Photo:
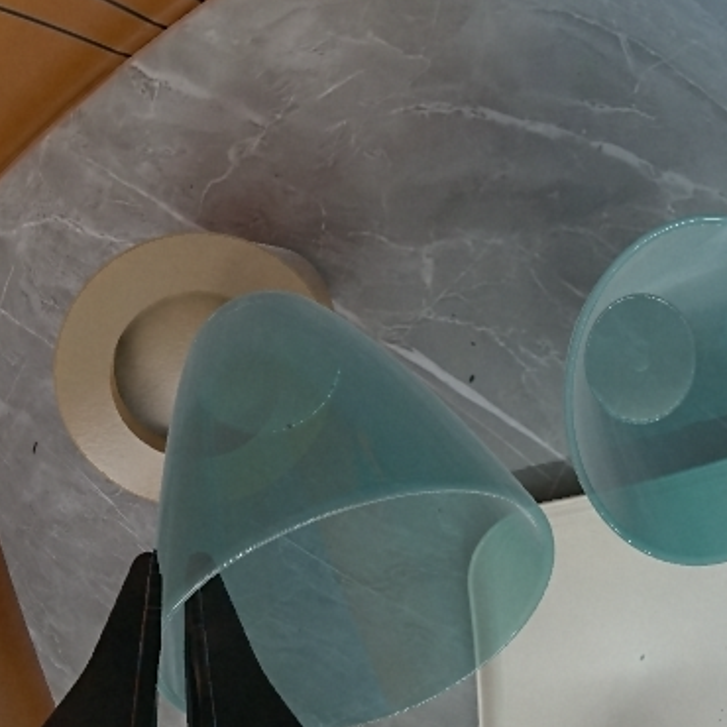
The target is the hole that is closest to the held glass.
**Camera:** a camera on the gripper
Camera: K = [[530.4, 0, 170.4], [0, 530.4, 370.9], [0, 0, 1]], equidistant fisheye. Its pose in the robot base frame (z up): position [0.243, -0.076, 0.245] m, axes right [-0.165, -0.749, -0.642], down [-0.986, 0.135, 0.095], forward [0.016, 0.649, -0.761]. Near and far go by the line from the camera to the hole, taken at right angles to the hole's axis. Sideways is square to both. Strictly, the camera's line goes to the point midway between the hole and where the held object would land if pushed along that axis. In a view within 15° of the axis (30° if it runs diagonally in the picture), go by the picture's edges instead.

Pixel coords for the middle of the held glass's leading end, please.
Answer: [266, 364]

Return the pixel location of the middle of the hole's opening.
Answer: [197, 378]

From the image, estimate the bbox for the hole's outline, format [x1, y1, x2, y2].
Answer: [110, 291, 283, 459]

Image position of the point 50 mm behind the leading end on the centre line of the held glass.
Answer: [298, 447]

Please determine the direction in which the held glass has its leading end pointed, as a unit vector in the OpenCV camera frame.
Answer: [-0.02, -0.46, 0.89]

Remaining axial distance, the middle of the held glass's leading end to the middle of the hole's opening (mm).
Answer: Hard to tell at this size: roughly 0 to 17 mm. A closer look would help.

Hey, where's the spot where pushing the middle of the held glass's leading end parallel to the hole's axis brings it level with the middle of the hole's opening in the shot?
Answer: [261, 358]

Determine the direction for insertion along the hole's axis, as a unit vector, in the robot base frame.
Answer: [0.26, 0.61, -0.75]

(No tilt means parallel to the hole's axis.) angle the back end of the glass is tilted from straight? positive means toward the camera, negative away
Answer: -12°

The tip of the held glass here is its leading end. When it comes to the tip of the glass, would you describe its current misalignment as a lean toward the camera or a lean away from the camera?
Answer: Toward

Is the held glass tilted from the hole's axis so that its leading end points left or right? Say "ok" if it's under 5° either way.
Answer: right

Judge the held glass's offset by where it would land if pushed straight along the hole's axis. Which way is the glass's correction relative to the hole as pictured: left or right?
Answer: Left

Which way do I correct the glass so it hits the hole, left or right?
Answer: left

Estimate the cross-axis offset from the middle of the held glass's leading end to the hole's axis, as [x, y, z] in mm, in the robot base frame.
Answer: [-3.5, 19.7, 14.8]
